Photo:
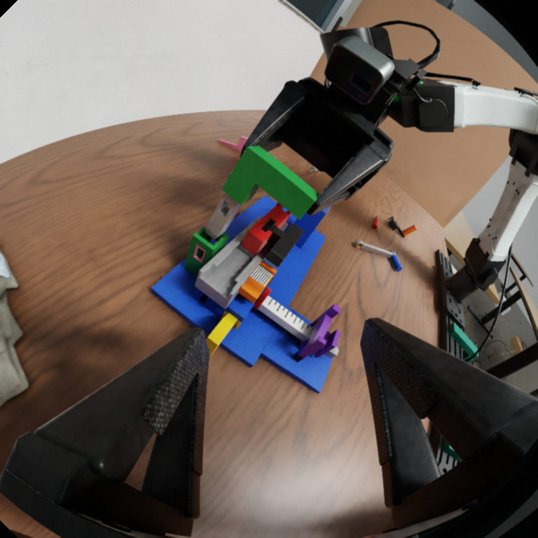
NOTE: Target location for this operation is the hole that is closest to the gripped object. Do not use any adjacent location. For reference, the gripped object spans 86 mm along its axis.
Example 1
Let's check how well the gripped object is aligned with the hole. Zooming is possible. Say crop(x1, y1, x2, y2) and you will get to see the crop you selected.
crop(170, 170, 270, 270)
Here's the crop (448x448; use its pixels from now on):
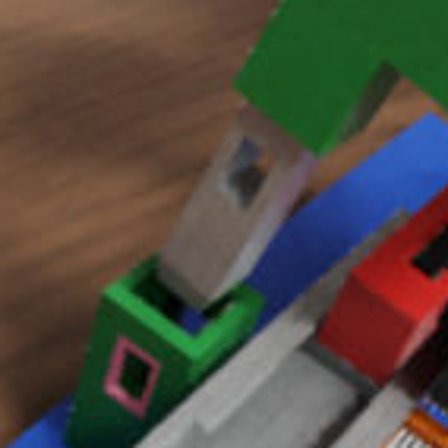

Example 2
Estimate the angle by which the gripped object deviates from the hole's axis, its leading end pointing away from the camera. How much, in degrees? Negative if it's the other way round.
-3

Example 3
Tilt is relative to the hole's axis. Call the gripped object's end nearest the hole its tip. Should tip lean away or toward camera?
away

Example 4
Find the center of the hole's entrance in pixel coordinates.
(186, 294)

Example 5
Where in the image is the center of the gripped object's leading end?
(191, 285)

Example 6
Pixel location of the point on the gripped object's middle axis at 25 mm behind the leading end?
(246, 194)

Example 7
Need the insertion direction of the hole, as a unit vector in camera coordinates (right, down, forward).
[-0.40, 0.60, 0.70]

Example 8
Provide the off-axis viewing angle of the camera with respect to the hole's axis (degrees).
47

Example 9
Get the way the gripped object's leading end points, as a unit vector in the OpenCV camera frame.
[-0.53, 0.58, 0.61]

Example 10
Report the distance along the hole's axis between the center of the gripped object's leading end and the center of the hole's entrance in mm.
5.6 mm

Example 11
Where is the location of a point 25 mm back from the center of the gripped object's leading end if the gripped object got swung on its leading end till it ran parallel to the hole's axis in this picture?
(226, 191)

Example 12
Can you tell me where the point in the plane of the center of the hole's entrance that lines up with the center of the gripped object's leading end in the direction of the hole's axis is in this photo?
(184, 304)
